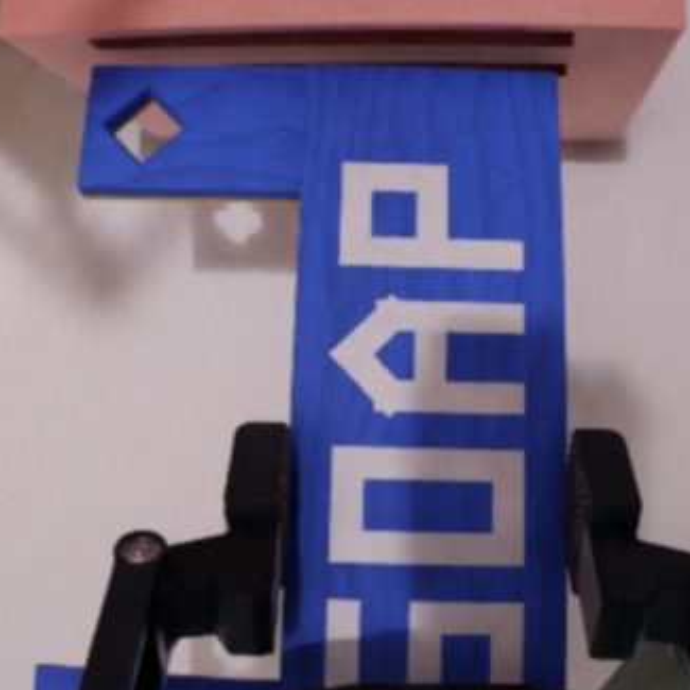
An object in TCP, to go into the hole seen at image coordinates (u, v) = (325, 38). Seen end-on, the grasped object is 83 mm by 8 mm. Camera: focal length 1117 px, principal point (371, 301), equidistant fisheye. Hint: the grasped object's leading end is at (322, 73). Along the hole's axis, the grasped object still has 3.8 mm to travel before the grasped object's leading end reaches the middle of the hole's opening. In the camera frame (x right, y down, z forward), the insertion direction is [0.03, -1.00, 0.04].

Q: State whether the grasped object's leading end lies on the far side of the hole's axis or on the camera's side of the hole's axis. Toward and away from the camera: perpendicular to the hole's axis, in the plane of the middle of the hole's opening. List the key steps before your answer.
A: Leading end at (322, 73), hole at (325, 38)
Gap along the axis ≈ 3.8 mm
Pushed straight in, it lands at (323, 53)
Its miss has a component of 15.2 px away from the camera
Scale that way ≈ 1.52 px/mm
Offset = 15.2 / 1.52 = 10.0 mm
Answer: far side

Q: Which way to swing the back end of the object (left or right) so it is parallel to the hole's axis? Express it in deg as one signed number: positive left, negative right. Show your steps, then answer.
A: Leading end at (322, 73)
50 mm back along its center line: (309, 346)
If it were straight, that would be at (314, 355)
The difference has a component of 4.2 px left
At about 5.92 px/mm, that's 4.2 / 5.92 = 0.7 mm
Its back end leans asin(0.7 / 50) = 1° that way, so its leading end points right
Answer: -1

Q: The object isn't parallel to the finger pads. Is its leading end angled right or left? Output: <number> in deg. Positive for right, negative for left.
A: 0

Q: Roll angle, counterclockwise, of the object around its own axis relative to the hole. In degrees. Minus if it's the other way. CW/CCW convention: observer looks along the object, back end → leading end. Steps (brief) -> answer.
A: Across its leading end, its midline runs from (97, 72) to (552, 82)
Matched to the hole, that would run from (103, 83) to (555, 70)
So it's rolled about 6° clockwise
Answer: -6

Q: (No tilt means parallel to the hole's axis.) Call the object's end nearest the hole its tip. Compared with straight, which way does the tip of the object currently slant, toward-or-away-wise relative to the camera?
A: Away from the camera

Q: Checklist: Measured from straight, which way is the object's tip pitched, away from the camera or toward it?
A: The tip is pitched 14° away from the camera.

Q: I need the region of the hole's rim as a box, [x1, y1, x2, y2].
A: [85, 29, 576, 49]

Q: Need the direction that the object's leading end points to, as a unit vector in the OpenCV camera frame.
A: [0.03, -0.96, 0.28]
